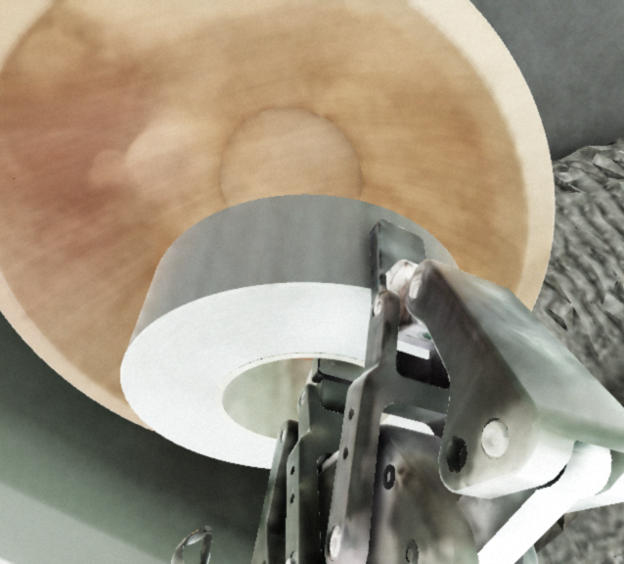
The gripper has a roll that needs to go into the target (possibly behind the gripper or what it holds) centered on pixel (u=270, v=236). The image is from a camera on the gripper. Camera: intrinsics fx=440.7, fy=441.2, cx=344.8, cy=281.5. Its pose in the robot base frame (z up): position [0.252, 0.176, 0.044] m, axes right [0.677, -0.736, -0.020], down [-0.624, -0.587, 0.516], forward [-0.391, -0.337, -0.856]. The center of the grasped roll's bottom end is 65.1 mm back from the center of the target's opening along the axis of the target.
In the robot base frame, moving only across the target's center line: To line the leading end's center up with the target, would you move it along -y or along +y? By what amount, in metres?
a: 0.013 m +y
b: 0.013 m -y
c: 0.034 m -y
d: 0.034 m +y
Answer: d
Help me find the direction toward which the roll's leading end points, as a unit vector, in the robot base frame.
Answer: [0.16, 0.22, -0.96]
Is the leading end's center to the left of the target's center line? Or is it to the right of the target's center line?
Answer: Right
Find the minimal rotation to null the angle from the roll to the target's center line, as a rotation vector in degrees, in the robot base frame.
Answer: [-13, 10, 0]
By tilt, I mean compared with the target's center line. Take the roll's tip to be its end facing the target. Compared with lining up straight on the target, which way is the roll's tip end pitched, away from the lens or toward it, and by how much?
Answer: Toward the lens, 14.3°
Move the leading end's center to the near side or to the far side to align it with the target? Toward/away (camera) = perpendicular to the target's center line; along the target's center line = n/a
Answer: Near side
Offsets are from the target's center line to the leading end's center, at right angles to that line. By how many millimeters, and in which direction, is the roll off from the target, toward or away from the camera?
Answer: 7 mm away from the camera
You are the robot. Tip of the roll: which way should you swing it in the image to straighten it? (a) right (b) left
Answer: a
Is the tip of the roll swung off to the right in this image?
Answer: No.
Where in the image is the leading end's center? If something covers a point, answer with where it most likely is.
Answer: (312, 319)
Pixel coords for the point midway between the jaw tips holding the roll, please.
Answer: (364, 272)
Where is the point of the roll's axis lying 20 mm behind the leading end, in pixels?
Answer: (311, 351)
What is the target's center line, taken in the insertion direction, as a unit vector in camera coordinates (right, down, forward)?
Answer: [0.02, -0.52, 0.86]
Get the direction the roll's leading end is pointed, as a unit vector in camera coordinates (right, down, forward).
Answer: [-0.03, -0.73, 0.68]
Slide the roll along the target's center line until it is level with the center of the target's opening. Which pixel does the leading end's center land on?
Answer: (320, 259)
